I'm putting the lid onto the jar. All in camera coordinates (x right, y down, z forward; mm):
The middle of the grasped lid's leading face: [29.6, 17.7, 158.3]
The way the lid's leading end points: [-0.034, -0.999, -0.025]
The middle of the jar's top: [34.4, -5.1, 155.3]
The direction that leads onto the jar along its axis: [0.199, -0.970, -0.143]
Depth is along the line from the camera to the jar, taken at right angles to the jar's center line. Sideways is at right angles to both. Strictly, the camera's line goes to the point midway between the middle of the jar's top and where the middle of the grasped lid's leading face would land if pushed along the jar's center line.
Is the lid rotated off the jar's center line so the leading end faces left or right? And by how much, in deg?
left, 15°
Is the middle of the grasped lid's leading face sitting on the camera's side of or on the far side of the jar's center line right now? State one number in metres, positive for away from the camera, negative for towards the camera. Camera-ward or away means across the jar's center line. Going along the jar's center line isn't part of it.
-0.0004
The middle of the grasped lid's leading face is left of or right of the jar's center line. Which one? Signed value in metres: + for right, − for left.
0.0000
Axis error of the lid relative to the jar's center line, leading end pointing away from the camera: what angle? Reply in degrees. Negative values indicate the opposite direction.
+4
